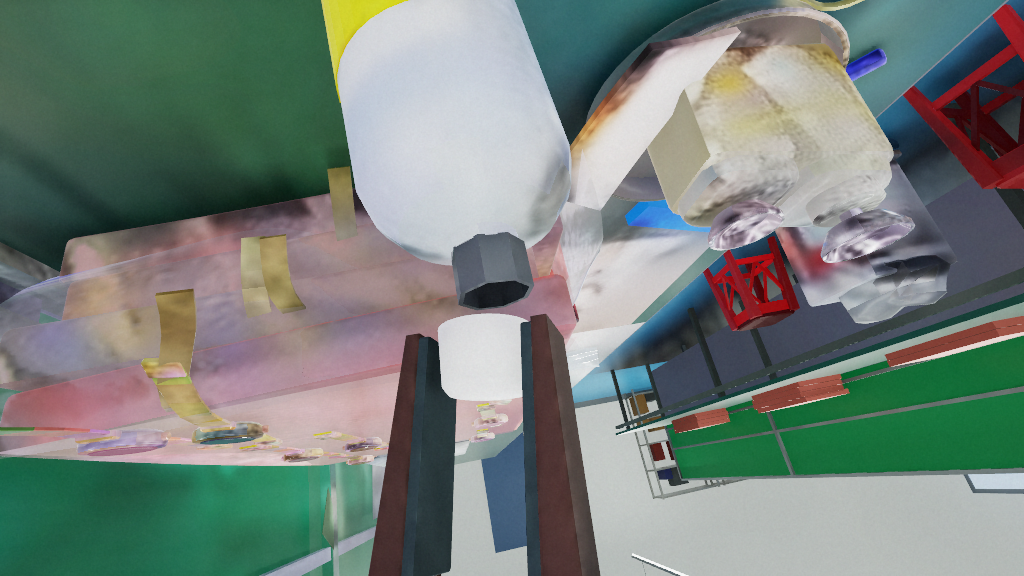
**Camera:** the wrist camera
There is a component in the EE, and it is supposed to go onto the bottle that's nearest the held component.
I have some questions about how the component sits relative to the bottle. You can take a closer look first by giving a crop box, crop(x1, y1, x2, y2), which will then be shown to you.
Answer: crop(370, 270, 570, 470)
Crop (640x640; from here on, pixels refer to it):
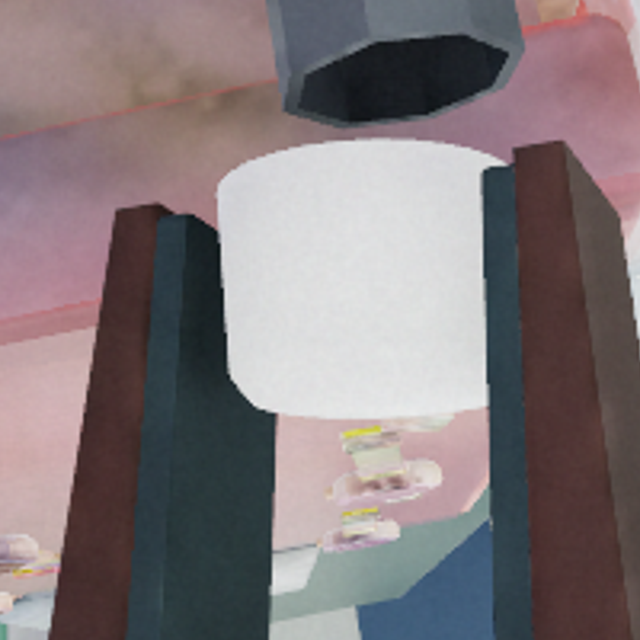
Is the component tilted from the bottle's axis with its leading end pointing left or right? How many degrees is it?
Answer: 7.7° right
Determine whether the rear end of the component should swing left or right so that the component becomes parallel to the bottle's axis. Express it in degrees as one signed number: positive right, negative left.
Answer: 7.7
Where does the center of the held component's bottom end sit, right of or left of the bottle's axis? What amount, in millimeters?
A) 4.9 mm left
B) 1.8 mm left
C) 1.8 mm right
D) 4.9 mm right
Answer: A
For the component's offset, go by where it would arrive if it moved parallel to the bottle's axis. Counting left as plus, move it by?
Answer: -4.9 mm
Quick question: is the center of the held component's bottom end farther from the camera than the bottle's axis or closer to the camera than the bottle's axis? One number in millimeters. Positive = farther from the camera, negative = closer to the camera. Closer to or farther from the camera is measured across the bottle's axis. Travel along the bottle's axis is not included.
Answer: 4.3
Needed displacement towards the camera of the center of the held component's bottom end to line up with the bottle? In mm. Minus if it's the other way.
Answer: 4.3
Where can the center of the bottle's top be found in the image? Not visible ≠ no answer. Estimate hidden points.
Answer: [402, 81]
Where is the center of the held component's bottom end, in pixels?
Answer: [368, 191]
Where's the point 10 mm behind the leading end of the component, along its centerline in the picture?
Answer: [372, 296]
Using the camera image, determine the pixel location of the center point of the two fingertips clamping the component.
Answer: [372, 237]
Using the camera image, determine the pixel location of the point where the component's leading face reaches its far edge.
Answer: [378, 233]
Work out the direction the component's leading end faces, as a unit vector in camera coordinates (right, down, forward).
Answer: [-0.05, -0.92, 0.39]
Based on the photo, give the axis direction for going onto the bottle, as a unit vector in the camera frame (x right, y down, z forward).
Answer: [-0.19, -0.91, 0.38]
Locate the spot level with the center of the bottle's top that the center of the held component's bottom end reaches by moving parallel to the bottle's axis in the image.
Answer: [354, 107]
